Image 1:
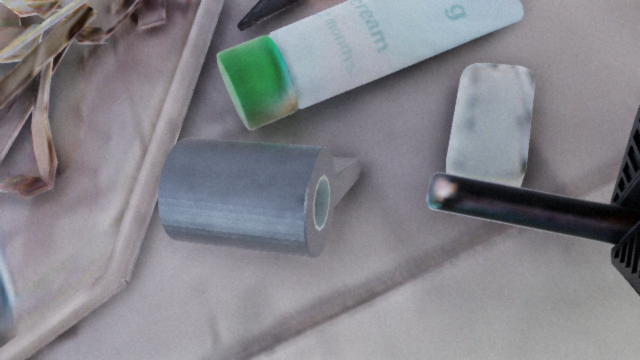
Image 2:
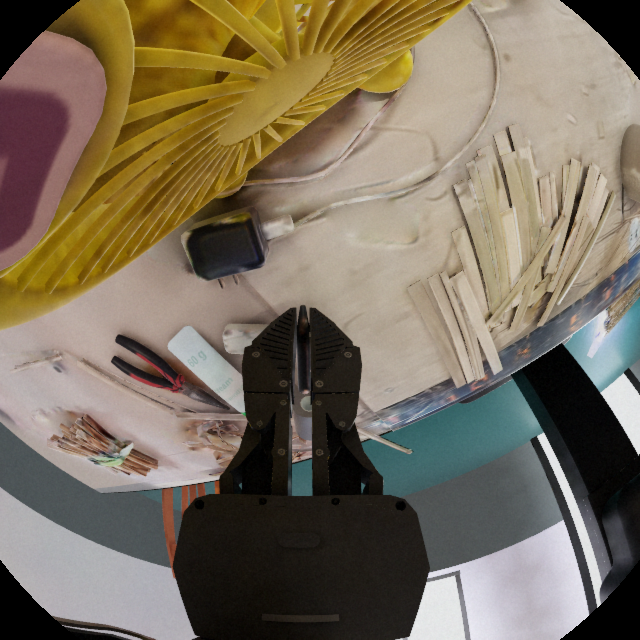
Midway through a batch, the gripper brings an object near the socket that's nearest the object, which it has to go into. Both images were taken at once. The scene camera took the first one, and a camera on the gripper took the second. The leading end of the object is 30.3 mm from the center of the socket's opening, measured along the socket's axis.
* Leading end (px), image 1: (429, 189)
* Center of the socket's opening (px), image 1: (322, 202)
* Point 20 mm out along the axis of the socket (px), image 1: (391, 209)
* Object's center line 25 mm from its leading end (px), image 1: (526, 208)
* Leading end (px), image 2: (304, 390)
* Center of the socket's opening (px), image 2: (309, 403)
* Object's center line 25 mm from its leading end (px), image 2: (303, 366)
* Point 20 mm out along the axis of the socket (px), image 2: (308, 390)
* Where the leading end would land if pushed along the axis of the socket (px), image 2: (305, 411)
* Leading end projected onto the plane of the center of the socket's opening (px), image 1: (318, 179)
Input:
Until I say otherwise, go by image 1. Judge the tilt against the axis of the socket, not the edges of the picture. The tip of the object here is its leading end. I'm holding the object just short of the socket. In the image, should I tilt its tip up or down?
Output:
Down
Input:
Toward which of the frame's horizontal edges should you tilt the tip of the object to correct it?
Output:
Toward the bottom edge
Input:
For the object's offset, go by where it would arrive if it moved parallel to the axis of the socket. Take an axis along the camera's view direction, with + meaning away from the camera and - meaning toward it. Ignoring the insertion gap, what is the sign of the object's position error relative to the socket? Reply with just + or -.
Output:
-
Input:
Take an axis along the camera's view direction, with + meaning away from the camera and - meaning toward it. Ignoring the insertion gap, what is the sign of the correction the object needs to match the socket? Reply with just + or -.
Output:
+
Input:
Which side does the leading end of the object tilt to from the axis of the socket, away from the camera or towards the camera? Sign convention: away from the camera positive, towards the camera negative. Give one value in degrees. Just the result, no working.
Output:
-9.6
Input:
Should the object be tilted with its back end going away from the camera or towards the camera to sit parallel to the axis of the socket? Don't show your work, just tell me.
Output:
Towards
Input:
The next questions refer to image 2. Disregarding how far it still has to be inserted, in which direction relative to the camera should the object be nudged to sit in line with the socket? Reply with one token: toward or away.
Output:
away
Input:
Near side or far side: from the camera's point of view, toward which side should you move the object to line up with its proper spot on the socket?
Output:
Far side
